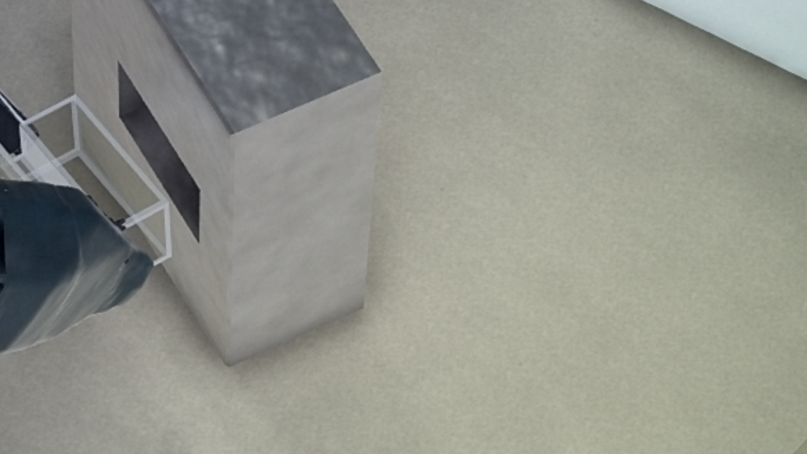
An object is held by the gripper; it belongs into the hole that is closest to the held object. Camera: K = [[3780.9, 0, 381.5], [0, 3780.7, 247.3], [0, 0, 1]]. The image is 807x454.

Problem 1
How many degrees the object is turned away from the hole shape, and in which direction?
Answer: 4.2° counterclockwise

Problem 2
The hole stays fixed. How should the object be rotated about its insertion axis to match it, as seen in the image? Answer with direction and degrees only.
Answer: clockwise 4.2 degrees

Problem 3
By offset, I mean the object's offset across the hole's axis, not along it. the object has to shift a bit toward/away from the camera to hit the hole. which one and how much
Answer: toward, 4 mm

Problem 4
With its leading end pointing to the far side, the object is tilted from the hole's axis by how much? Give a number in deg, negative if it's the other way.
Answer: 3.9

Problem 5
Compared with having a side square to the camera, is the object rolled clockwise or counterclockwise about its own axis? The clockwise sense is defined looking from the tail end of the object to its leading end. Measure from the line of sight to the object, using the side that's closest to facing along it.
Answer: counterclockwise

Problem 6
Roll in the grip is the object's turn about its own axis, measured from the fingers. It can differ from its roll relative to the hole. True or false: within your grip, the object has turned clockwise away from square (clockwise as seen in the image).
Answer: False

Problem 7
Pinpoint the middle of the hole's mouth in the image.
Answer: (158, 152)

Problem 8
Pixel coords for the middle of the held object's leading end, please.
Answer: (123, 175)

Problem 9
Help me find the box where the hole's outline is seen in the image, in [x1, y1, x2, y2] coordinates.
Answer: [117, 59, 200, 244]

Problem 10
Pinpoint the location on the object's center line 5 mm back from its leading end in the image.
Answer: (99, 188)

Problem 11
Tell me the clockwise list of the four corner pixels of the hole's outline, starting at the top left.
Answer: (117, 59), (200, 189), (199, 244), (119, 116)

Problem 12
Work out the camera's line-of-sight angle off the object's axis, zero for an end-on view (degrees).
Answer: 71.6°

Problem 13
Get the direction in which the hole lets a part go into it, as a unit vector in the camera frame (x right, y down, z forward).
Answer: [0.87, -0.38, 0.31]

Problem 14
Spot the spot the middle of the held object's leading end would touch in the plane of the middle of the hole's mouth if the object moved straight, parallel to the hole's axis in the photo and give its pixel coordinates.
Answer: (156, 161)
